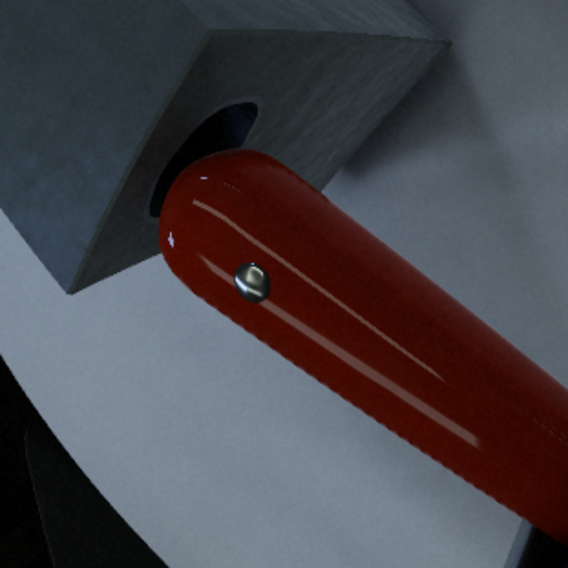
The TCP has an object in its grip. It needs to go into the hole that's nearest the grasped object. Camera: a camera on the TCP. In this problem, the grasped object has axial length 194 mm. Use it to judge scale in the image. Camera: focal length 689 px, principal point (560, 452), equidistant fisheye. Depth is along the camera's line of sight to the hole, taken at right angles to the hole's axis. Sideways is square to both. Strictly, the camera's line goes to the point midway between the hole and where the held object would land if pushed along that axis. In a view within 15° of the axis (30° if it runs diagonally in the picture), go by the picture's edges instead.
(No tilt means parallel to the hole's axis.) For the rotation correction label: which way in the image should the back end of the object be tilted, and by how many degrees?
Left, 11°
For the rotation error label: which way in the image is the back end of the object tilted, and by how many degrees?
Right, 11°
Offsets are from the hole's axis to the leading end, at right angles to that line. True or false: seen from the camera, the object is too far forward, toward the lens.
True
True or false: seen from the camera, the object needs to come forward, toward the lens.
False
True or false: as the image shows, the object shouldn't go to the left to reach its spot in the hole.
True
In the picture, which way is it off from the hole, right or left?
left
